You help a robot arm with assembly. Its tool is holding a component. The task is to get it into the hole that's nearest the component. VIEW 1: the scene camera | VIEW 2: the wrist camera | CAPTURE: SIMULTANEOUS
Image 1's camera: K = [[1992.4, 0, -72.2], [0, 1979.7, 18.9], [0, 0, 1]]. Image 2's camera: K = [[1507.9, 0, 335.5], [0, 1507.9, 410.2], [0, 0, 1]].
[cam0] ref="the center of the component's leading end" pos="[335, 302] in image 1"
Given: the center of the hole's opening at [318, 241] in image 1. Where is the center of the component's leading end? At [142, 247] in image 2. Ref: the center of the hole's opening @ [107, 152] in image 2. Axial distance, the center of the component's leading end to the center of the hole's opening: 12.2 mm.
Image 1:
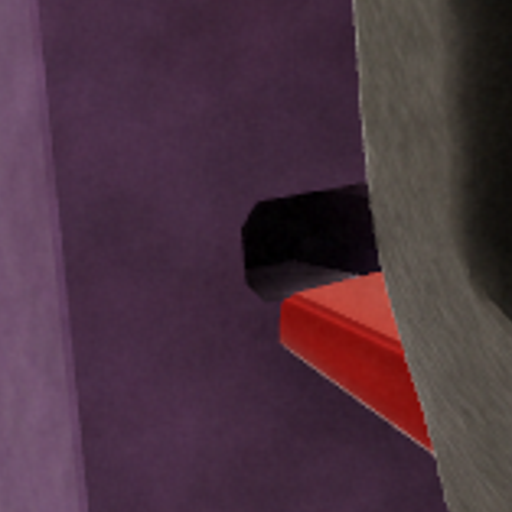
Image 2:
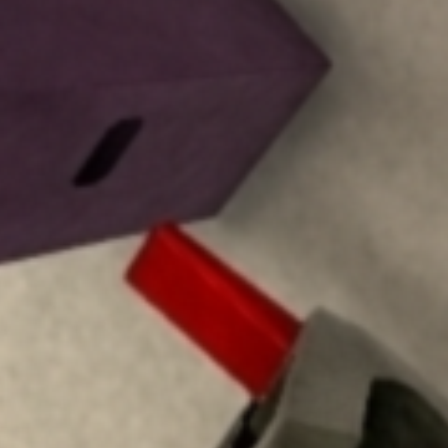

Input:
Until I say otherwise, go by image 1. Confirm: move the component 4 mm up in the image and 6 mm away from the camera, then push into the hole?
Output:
Not yet. Swing the component's rear end 11° up in the image and 8° toward the camera, pivoting on its leading end. Then make that move, and push it straight in.
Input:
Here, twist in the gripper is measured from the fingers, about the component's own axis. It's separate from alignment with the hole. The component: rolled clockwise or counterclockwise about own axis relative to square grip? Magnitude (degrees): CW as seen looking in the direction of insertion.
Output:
4° counterclockwise
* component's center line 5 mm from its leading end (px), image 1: [382, 329]
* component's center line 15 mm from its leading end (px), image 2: [221, 313]
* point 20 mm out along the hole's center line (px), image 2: [193, 255]
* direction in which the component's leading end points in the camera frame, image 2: [-0.77, -0.64, 0.03]
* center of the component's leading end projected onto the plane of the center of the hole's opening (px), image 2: [91, 186]
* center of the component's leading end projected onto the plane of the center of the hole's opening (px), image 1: [242, 278]
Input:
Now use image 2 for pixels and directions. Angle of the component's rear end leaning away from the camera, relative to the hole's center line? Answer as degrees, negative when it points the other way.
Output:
9
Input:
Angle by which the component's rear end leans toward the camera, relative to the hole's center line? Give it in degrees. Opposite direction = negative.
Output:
-9
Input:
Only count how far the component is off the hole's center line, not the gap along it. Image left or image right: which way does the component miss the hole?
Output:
Image left
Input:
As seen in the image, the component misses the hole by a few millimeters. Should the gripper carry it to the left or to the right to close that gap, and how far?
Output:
To the right, 5 mm
